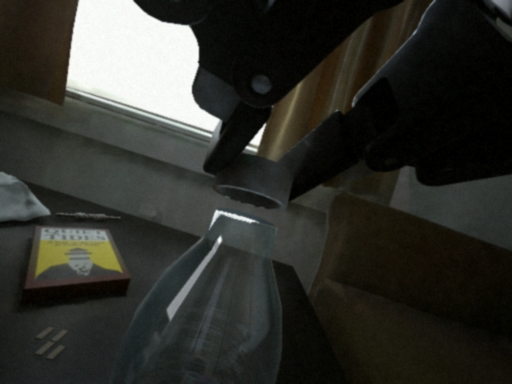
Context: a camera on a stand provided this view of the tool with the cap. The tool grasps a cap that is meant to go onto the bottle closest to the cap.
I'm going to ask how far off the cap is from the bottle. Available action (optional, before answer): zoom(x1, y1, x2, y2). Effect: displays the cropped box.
zoom(180, 130, 310, 260)
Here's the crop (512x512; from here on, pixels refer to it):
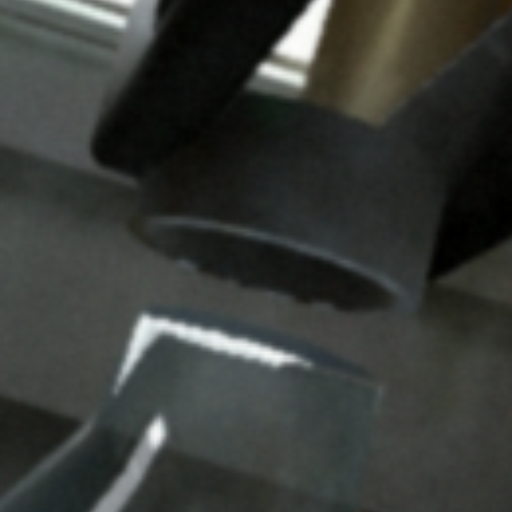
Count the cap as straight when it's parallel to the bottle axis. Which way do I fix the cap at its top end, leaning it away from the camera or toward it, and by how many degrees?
Toward the camera, 15°
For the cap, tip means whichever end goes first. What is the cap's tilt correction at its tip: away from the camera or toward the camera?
The tip needs 15° away from the camera.
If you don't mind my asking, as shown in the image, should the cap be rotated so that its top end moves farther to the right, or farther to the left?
Its top end should move 2° farther to the right.
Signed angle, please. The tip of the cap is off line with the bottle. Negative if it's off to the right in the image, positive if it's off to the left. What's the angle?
-2°
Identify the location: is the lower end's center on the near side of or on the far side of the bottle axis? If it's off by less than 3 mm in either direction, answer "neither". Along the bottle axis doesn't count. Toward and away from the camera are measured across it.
neither
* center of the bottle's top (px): (262, 346)
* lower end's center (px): (272, 270)
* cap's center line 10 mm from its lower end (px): (298, 177)
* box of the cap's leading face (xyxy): [126, 215, 418, 315]
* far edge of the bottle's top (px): (268, 327)
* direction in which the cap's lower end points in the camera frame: [-0.26, 0.94, -0.22]
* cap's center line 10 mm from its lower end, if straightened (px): (303, 174)
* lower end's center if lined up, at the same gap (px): (286, 274)
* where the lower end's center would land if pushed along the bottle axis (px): (248, 343)
